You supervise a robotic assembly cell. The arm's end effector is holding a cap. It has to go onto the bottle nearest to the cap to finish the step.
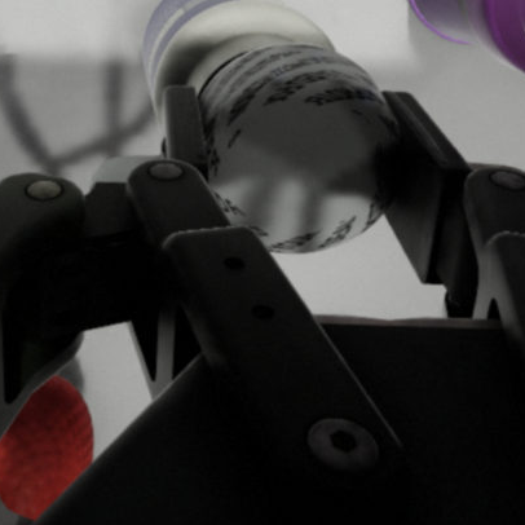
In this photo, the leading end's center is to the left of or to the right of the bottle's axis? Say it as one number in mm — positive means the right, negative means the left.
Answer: 2.2
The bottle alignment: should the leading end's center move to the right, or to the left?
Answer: Left
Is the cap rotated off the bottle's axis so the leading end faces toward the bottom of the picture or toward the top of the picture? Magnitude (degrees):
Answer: 12.8° up
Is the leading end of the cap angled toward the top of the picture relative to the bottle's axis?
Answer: Yes
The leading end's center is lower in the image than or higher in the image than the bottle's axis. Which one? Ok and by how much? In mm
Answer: 1.3 mm higher
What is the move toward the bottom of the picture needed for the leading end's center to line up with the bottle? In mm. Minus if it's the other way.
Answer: 1.3
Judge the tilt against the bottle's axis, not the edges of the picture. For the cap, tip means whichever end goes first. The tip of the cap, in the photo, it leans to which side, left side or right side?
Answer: right
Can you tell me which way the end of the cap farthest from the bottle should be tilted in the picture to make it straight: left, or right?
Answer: Right
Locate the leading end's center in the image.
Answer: x=286, y=126
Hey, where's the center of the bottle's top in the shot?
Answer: x=269, y=123
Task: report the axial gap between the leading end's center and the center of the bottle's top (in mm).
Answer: 6.5
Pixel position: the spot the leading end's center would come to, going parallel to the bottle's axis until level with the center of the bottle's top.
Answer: x=279, y=117
